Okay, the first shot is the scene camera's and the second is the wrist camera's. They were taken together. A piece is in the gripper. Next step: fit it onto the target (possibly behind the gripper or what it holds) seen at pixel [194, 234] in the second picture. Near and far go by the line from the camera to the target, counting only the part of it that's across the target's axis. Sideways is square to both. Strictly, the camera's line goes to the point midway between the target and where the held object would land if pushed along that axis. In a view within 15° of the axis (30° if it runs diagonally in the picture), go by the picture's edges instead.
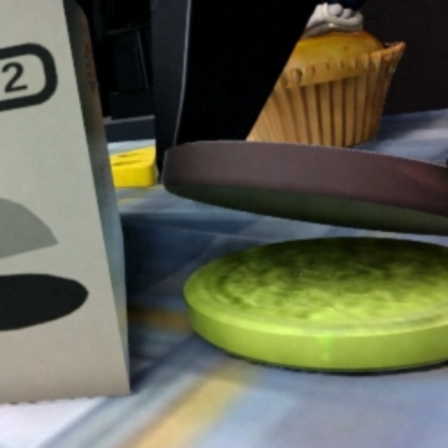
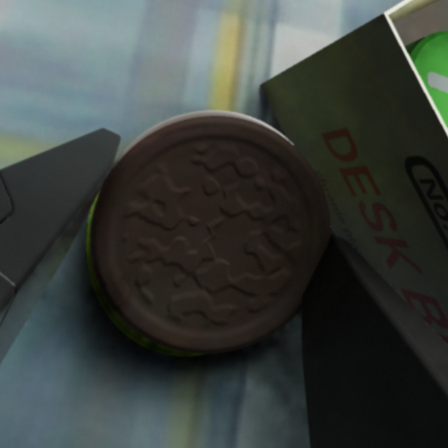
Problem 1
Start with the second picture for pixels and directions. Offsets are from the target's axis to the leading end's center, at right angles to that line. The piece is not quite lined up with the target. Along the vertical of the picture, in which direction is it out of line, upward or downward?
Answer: Upward
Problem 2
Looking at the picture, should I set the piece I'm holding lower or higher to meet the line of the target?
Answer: lower
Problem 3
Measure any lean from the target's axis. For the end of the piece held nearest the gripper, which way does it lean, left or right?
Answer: left
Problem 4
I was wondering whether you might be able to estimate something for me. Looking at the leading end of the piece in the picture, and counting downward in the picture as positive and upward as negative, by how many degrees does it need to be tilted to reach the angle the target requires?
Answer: +22°
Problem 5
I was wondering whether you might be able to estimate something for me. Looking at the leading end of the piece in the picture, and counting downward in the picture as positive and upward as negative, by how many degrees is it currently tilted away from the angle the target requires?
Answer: -22°
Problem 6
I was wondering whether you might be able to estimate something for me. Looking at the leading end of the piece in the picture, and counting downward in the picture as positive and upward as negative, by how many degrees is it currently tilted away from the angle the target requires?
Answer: -22°
